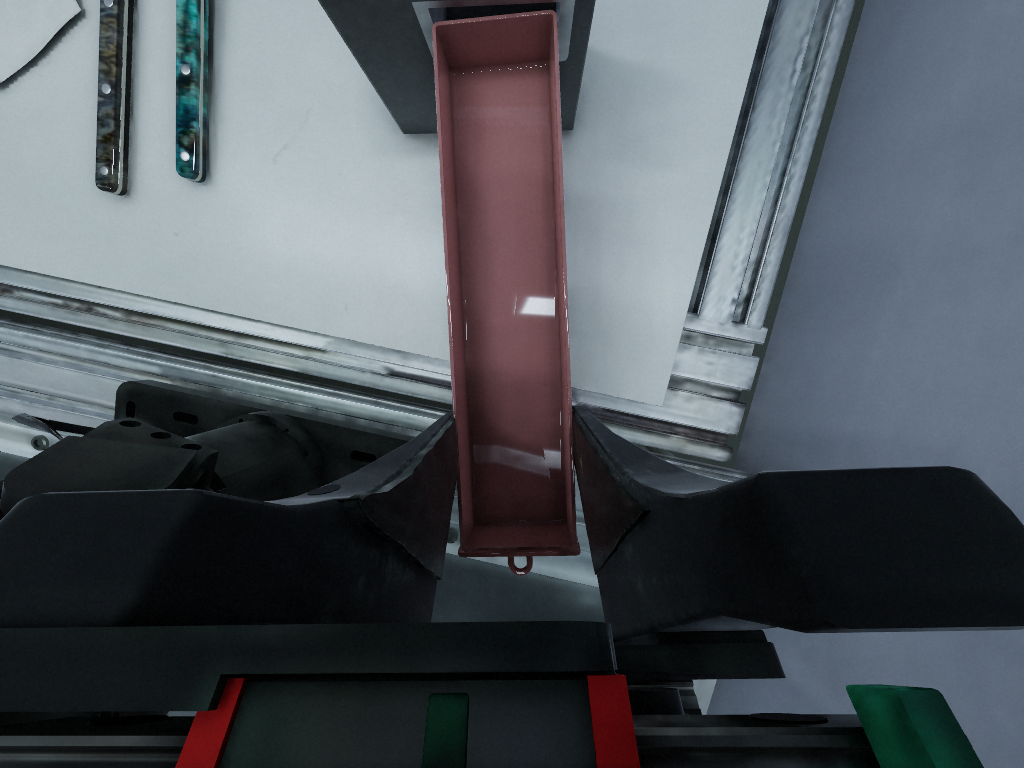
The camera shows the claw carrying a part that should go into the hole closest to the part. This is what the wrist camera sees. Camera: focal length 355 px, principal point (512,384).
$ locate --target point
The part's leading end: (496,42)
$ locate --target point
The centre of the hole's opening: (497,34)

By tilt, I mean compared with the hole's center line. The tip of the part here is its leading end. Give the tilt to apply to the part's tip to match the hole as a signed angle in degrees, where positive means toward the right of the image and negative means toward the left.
+3.3°

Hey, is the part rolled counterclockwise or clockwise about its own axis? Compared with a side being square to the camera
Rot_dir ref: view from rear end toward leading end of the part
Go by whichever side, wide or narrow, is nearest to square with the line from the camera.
counterclockwise

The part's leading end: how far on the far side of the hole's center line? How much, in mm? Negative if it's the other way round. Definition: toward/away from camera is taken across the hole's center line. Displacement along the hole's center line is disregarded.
0

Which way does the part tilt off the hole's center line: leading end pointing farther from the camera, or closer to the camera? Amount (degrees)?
4.1° farther

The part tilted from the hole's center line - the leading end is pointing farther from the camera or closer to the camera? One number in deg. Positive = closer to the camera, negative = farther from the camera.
-4.1

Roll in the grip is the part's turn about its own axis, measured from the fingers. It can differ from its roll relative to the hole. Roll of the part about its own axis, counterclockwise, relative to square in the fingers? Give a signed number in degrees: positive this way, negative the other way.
0.9
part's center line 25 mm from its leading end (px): (499,107)
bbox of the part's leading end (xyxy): [432, 8, 556, 71]
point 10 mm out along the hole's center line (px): (496,62)
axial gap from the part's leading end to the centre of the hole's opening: 3 mm
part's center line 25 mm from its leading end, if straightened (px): (495,110)
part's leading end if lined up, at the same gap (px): (496,42)
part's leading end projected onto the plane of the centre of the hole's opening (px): (496,34)
